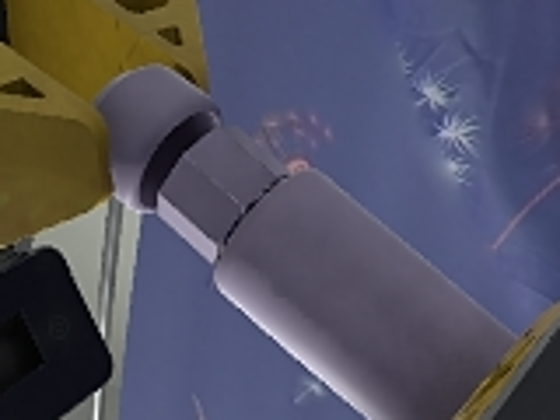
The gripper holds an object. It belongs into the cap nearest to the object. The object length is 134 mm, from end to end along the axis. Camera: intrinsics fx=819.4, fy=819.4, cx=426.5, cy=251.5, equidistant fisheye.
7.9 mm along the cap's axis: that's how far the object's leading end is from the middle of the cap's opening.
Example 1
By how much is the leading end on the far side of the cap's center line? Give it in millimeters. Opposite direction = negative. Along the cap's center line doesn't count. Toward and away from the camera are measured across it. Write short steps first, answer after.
Leading end at (197, 169), cap at (180, 160)
Gap along the axis ≈ 7.9 mm
Pushed straight in, it lands at (158, 140)
Its miss has a component of 29.4 px towards the camera
Scale that way ≈ 2.94 px/mm
Offset = 29.4 / 2.94 = 10.0 mm
Answer: -10.0
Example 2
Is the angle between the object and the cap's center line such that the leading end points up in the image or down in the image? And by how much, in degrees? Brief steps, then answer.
Leading end at (197, 169)
30 mm back along its center line: (356, 307)
If it were straight, that would be at (363, 294)
The difference has a component of 15.1 px down in the image
At about 7.43 px/mm, that's 15.1 / 7.43 = 2.0 mm
Its tail end leans asin(2.0 / 30) = 4° that way, so its leading end points up in the image
Answer: up, 4°
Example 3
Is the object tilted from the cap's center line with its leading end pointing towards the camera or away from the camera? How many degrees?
towards, 5°
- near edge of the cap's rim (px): (158, 143)
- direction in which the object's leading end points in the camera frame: [-0.77, -0.64, 0.06]
